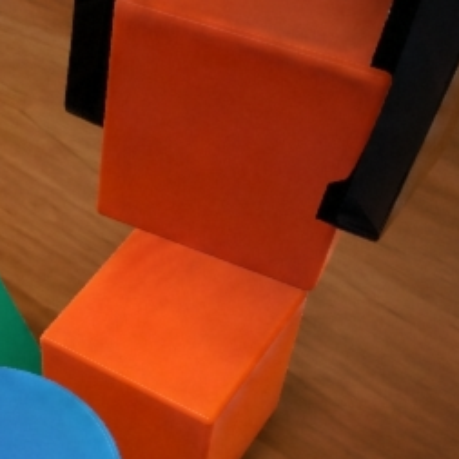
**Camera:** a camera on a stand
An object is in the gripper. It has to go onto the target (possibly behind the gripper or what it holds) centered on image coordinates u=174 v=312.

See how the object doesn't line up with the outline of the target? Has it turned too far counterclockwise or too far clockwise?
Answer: counterclockwise
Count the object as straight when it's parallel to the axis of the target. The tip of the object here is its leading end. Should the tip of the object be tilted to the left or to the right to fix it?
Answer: The tip should be tilted to the right.
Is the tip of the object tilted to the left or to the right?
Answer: The tip is tilted to the left.
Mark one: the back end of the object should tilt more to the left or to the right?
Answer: left
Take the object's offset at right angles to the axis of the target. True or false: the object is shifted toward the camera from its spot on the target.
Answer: False
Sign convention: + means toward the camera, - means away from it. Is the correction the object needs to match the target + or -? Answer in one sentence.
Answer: The correction is +.
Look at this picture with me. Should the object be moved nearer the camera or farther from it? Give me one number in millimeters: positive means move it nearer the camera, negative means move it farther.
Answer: +3.9 mm
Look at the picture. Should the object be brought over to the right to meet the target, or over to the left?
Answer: left
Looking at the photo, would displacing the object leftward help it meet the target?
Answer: Yes
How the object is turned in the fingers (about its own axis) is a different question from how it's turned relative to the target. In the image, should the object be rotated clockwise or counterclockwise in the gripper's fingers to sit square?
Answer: clockwise
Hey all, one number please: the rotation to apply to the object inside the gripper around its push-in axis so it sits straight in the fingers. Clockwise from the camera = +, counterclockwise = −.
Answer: 5.5°
